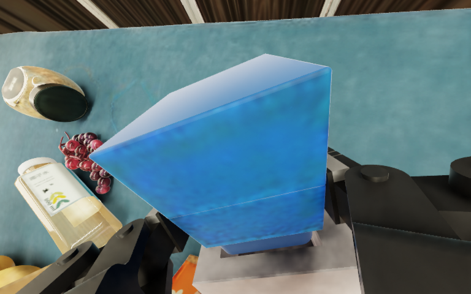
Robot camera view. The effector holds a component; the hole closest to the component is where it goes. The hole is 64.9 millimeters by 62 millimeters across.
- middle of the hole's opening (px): (261, 209)
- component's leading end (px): (259, 205)
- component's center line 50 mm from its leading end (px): (239, 162)
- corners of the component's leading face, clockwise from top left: (224, 184), (285, 169), (318, 242), (221, 256)
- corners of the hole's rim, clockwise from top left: (228, 190), (290, 176), (323, 245), (219, 258)
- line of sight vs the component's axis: 30.6°
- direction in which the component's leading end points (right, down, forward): [0.33, 0.76, 0.57]
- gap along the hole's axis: 6.4 mm
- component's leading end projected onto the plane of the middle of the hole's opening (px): (261, 210)
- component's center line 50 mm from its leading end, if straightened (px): (239, 153)
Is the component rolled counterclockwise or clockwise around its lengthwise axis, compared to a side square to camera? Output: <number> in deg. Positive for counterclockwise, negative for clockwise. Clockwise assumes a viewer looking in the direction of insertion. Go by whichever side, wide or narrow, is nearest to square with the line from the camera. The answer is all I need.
-13.2
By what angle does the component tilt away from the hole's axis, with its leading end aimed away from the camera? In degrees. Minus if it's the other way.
9.9
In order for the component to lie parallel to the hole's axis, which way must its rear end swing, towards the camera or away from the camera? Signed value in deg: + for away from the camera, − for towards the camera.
9.9
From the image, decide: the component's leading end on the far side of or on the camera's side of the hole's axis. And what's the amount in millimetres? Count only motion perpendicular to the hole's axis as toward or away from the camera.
camera's side, 1.0 mm
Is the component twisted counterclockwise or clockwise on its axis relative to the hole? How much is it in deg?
counterclockwise, 0.7°
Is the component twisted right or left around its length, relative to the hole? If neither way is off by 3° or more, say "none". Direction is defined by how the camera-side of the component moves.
none
